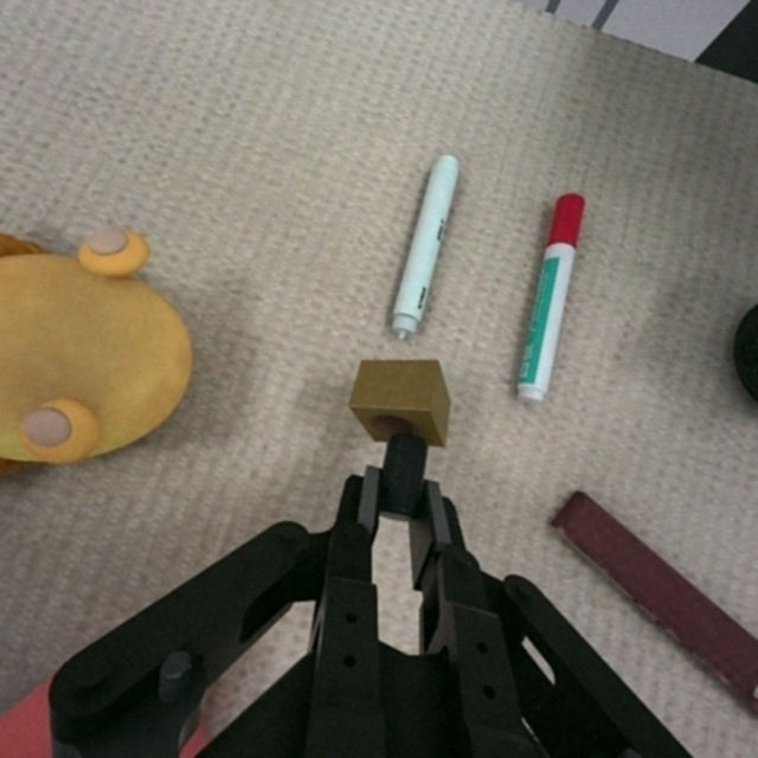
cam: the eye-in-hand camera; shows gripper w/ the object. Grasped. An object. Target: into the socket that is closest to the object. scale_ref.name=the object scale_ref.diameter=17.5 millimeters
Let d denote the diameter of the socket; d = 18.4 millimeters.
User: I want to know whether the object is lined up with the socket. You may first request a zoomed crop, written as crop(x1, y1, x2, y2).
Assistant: crop(320, 360, 500, 540)
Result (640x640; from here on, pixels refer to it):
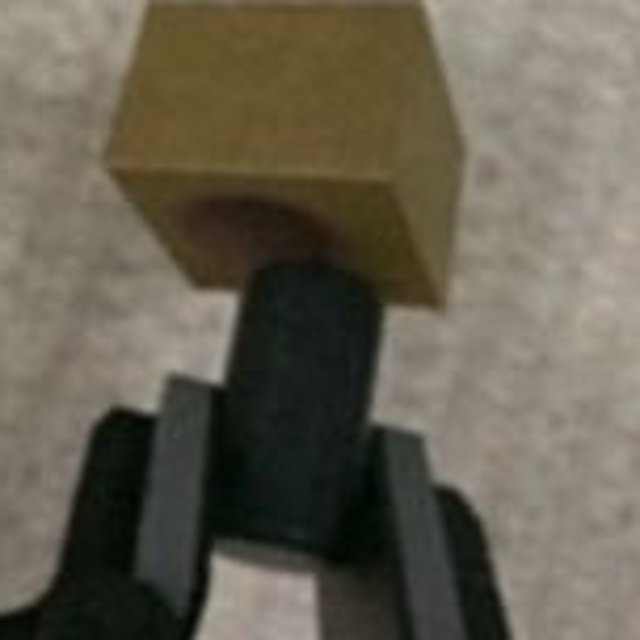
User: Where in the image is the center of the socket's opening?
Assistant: (260, 233)
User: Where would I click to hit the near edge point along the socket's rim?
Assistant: (265, 200)
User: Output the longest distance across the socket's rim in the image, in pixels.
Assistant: 155
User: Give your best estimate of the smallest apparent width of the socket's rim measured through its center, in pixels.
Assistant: 63
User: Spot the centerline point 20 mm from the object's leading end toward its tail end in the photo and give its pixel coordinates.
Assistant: (286, 451)
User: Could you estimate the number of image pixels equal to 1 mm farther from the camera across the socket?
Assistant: 3.4
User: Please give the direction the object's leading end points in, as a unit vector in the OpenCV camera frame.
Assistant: [0.20, -0.85, 0.50]
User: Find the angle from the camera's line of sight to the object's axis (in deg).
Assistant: 68
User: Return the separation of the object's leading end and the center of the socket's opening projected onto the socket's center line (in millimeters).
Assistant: 3
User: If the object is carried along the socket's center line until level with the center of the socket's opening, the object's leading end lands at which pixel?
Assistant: (319, 262)
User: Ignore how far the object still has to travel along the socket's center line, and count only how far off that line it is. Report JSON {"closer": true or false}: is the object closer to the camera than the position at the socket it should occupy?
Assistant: {"closer": false}
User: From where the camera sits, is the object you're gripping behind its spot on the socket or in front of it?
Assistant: Behind
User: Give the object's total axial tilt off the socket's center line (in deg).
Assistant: 1
